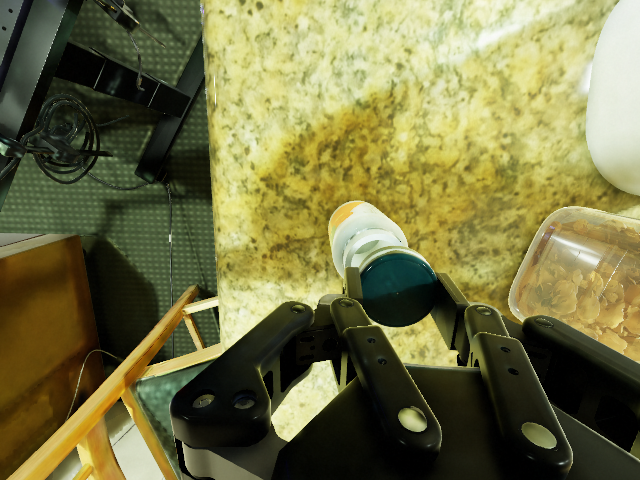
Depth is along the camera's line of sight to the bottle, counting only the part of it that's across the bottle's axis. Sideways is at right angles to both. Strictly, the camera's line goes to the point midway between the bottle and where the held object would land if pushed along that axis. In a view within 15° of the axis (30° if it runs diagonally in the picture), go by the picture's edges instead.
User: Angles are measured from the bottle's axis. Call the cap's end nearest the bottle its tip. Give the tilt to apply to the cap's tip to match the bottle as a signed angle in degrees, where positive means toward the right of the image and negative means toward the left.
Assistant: -5°

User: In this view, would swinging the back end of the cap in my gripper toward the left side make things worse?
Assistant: Yes

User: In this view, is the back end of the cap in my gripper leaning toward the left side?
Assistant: Yes

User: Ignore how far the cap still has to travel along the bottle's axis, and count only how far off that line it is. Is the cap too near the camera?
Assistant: No

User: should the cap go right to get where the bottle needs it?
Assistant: no
